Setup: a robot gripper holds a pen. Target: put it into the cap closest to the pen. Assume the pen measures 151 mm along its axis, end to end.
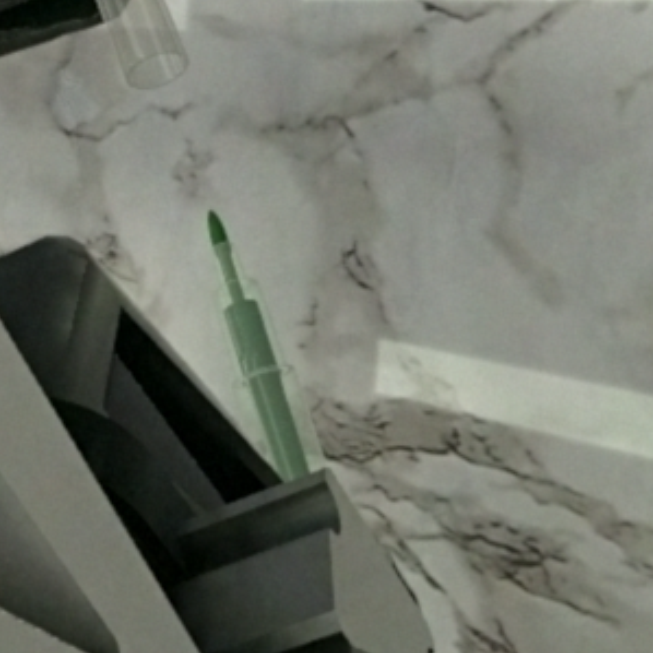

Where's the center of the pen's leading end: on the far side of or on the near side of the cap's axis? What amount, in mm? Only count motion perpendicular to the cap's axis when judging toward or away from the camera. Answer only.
Far side, 6 mm

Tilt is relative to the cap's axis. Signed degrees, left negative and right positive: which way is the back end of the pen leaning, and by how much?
-4°

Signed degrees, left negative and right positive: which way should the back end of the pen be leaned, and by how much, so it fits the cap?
+4°
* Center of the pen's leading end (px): (210, 209)
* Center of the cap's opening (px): (157, 70)
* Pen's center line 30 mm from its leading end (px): (268, 396)
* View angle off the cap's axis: 60°
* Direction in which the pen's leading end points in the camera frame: [-0.29, -0.87, 0.39]

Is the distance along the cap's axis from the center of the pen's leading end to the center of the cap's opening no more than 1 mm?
No
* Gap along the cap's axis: 22 mm
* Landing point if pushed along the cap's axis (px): (163, 90)
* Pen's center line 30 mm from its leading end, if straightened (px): (282, 391)
